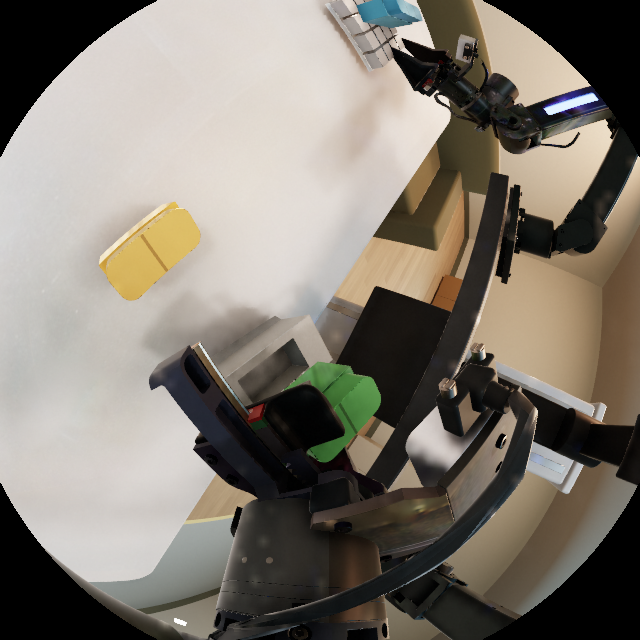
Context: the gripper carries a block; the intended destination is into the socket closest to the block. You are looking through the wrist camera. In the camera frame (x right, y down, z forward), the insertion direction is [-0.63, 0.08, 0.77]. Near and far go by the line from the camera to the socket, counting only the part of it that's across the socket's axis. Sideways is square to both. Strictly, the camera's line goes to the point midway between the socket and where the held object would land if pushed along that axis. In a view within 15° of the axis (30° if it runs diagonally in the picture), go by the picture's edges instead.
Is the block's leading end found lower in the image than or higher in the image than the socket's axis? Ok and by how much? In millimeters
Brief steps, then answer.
Leading end at (299, 399), socket at (276, 373)
Gap along the axis ≈ 25.9 mm
Pushed straight in, it lands at (282, 394)
Its miss has a component of 18.6 px toward the bottom of the picture
Scale that way ≈ 1.16 px/mm
Offset = 18.6 / 1.16 = 16.0 mm
=> 16.0 mm lower
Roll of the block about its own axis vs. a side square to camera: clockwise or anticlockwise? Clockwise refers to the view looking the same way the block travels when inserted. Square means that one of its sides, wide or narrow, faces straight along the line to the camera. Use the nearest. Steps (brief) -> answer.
Across its leading end, its midline runs from (269, 425) to (326, 375)
Square to the camera, that would run from (283, 435) to (314, 364)
So it's rolled about 29° clockwise
=> Clockwise
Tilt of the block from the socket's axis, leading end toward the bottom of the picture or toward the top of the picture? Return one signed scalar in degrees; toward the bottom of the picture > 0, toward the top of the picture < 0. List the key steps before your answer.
Leading end at (299, 399)
50 mm back along its center line: (341, 416)
If it were straight, that would be at (345, 412)
The difference has a component of 4.5 px toward the bottom of the picture
At about 1.58 px/mm, that's 4.5 / 1.58 = 2.8 mm
Its back end leans asin(2.8 / 50) = 3° that way, so its leading end points toward the top of the picture
=> -3
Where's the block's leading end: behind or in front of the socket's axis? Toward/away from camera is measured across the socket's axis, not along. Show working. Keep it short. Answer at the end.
Leading end at (299, 399), socket at (276, 373)
Gap along the axis ≈ 25.9 mm
Pushed straight in, it lands at (282, 394)
Its miss has a component of 11.4 px away from the viewer
Scale that way ≈ 1.01 px/mm
Offset = 11.4 / 1.01 = 11.3 mm
=> Behind
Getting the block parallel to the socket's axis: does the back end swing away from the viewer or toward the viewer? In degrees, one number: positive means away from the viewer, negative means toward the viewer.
+3
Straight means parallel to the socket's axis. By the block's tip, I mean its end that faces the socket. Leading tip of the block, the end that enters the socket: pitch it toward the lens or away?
Toward the lens
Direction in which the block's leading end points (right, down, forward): [-0.58, 0.05, 0.81]
